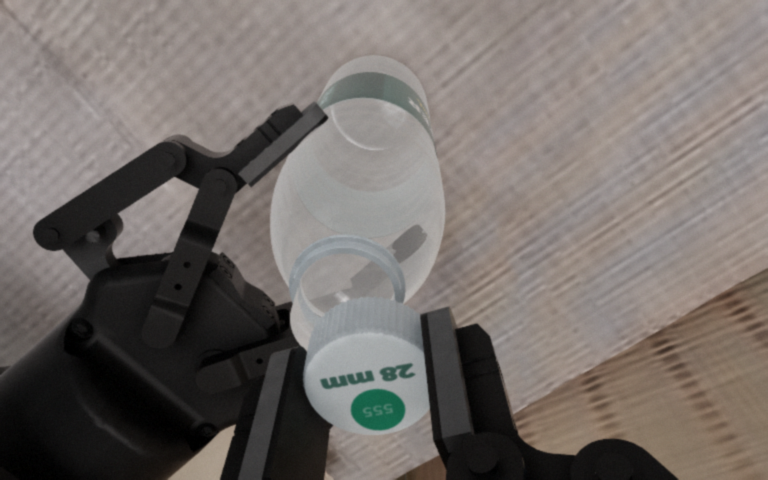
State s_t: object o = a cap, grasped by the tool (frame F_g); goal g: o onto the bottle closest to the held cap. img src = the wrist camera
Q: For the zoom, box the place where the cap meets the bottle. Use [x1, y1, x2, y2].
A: [250, 200, 510, 460]
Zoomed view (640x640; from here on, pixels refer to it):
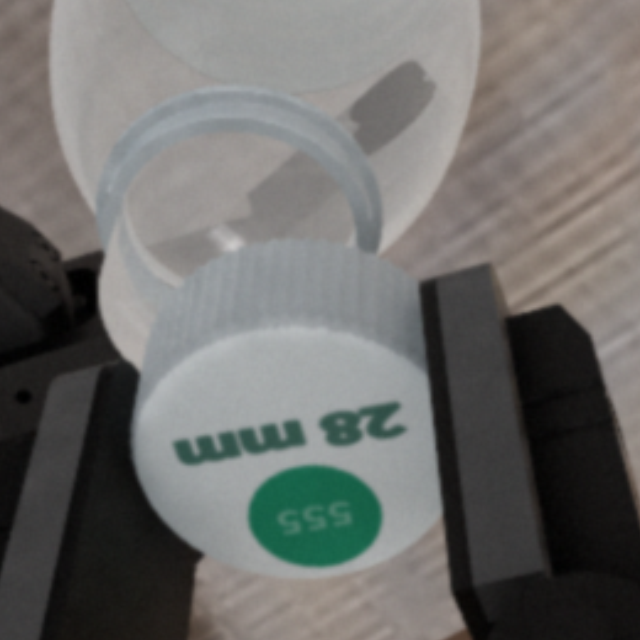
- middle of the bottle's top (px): [226, 302]
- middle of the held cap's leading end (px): [302, 369]
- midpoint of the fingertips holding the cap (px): [302, 434]
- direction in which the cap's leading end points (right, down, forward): [0.02, -0.44, 0.90]
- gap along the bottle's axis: 5.6 mm
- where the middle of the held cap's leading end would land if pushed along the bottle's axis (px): [304, 335]
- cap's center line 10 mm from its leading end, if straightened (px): [296, 436]
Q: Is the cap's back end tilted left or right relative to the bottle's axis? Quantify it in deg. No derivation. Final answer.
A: 1° right
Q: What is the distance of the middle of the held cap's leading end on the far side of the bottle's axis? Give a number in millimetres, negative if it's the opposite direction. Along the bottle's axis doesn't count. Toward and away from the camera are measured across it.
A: 2.9
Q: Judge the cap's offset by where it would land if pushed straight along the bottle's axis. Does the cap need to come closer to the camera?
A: Yes.
